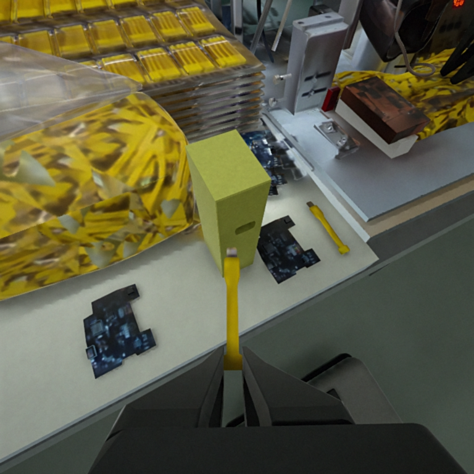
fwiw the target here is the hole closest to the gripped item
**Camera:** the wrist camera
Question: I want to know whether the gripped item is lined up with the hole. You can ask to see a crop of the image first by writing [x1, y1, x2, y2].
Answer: [170, 200, 310, 340]
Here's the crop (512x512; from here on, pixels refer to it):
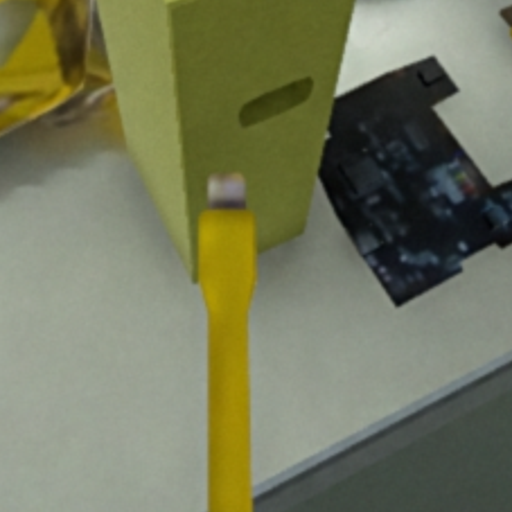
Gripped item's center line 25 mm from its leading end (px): (228, 319)
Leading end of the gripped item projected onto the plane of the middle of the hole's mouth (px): (199, 123)
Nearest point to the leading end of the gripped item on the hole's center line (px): (304, 151)
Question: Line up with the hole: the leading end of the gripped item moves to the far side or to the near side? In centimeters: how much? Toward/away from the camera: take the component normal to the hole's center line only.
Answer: 0.80 cm to the far side
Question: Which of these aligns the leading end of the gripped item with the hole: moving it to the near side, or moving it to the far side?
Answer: Far side
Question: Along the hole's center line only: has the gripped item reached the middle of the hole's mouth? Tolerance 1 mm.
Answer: No
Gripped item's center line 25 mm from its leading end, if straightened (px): (295, 303)
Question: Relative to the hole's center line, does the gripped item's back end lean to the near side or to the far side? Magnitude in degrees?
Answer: 6° to the near side
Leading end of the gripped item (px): (226, 175)
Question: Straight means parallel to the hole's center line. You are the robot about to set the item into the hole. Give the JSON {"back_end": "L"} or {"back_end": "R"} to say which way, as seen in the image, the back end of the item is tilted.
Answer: {"back_end": "L"}
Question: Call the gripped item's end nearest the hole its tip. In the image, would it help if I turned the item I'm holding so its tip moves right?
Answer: No
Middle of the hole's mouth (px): (275, 102)
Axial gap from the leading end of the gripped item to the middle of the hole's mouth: 1.10 cm
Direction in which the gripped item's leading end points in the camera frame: [-0.02, -0.89, 0.45]
